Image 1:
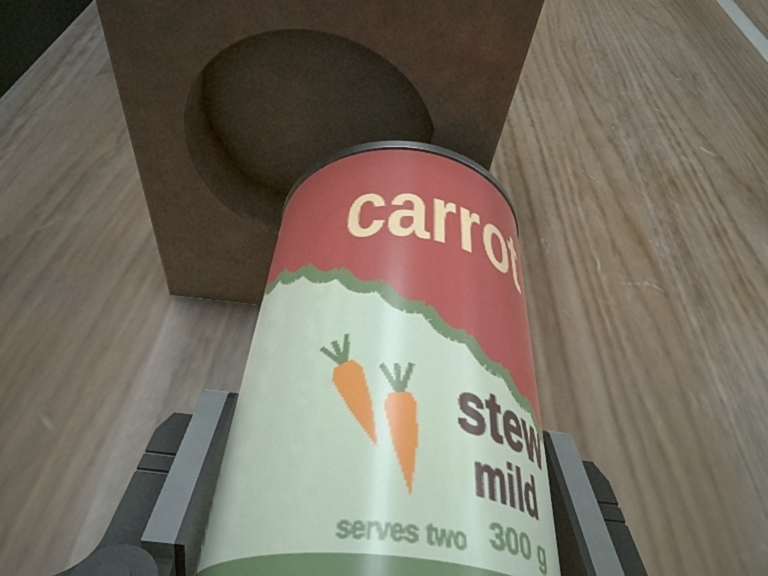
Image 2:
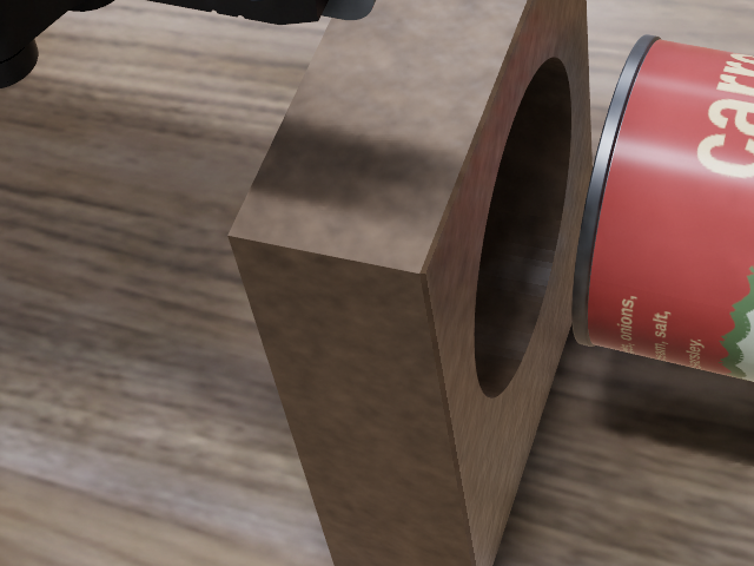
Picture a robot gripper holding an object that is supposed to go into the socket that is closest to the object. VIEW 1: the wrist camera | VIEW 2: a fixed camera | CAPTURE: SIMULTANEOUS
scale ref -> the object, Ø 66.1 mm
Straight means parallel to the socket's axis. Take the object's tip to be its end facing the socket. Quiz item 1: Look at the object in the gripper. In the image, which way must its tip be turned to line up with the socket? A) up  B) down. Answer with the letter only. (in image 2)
B
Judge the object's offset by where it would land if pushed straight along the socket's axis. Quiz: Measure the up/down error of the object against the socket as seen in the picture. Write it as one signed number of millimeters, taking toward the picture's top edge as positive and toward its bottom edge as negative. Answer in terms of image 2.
+11 mm
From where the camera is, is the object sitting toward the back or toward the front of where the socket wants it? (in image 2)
back
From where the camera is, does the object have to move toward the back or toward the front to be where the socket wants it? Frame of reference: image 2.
front
